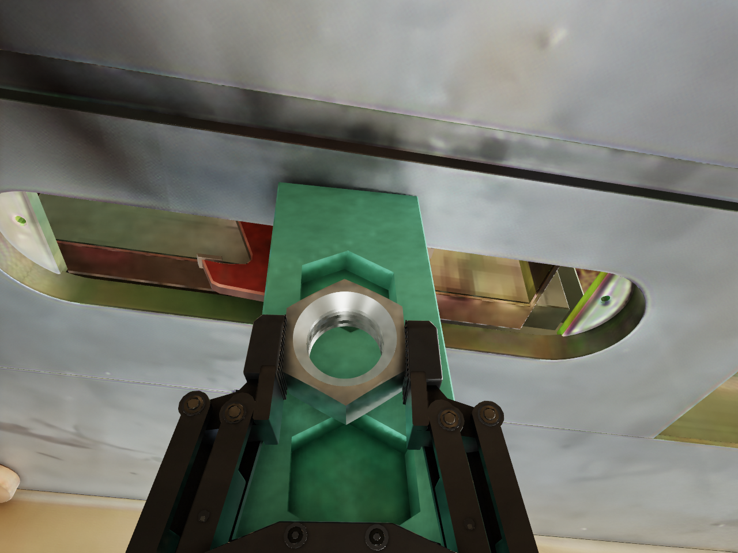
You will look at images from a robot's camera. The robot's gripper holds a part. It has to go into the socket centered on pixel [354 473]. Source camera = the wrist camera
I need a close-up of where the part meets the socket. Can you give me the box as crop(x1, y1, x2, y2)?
crop(170, 183, 540, 553)
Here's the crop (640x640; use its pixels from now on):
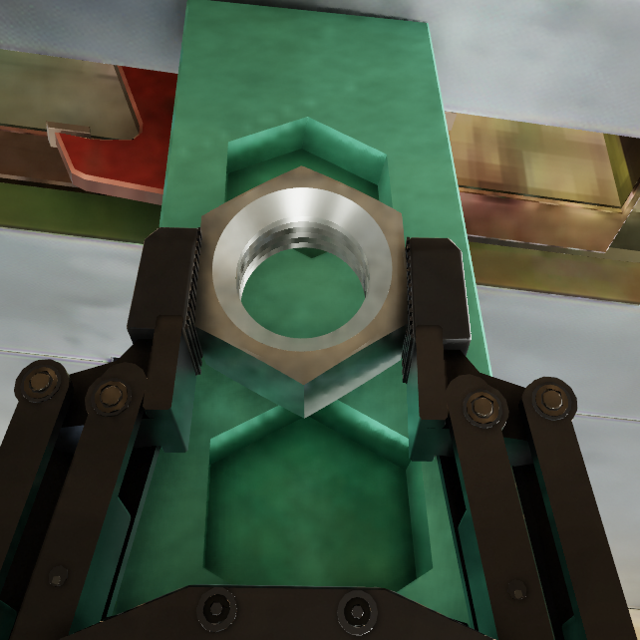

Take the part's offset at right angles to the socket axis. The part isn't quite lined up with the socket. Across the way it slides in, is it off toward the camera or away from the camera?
away

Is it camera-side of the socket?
No.

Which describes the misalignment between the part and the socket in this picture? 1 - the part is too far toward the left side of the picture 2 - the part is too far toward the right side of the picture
1

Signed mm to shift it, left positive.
-11.7 mm

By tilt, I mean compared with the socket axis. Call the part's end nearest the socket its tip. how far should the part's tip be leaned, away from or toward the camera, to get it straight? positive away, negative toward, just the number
-12°

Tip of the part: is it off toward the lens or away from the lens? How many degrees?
Away from the lens, 12°

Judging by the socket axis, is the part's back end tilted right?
No

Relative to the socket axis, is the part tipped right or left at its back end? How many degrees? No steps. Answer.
5 degrees left

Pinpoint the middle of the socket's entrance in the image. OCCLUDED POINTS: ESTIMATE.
[318, 501]

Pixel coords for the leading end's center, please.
[303, 311]

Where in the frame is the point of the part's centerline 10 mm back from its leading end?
[303, 288]

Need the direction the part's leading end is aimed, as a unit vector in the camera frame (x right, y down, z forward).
[-0.03, 0.53, 0.84]

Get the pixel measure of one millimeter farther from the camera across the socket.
5.8

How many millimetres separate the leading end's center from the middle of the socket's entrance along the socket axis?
17.6 mm

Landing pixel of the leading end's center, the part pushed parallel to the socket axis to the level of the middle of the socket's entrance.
[291, 362]

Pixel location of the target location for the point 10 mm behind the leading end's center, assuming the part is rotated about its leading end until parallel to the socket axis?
[311, 278]
